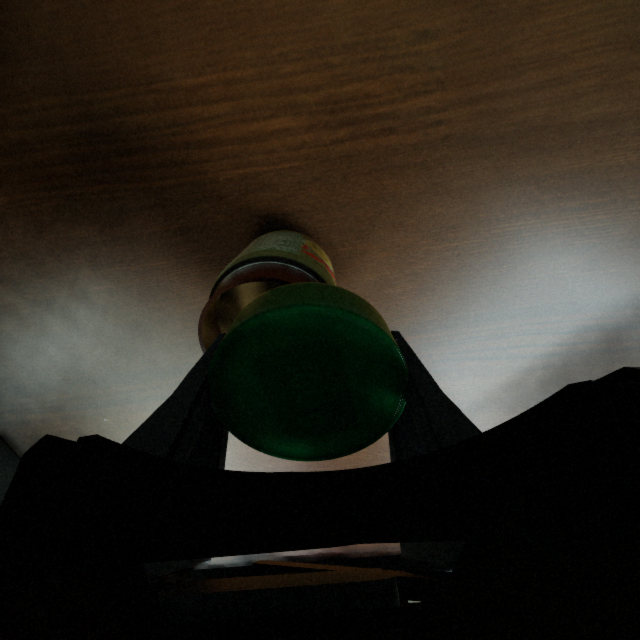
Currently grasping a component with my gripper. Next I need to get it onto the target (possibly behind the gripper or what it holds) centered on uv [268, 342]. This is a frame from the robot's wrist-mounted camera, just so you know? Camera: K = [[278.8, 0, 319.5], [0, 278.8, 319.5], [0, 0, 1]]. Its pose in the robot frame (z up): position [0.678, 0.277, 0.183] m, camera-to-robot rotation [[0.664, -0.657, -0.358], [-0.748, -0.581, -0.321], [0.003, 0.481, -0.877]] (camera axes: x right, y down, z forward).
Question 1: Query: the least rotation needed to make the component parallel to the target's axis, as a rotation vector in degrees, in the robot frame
[1, -2, 0]
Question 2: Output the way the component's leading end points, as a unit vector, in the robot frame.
[-0.03, -0.01, -1.00]
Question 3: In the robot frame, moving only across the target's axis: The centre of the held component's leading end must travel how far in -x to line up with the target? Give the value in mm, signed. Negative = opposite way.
11.0
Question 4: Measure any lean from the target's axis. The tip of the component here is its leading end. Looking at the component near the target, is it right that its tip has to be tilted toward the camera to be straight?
Yes
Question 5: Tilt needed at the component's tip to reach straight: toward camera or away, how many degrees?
Toward, 2°
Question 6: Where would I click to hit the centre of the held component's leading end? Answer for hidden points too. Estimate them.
(310, 361)
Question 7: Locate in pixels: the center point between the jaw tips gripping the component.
(309, 341)
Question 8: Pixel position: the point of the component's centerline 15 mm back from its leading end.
(309, 386)
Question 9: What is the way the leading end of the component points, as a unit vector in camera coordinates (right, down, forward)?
[-0.01, -0.46, 0.89]
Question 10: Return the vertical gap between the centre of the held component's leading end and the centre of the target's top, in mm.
11.1
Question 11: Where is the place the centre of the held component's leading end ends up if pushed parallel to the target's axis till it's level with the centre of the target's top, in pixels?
(310, 345)
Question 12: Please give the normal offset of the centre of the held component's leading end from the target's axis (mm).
18.3
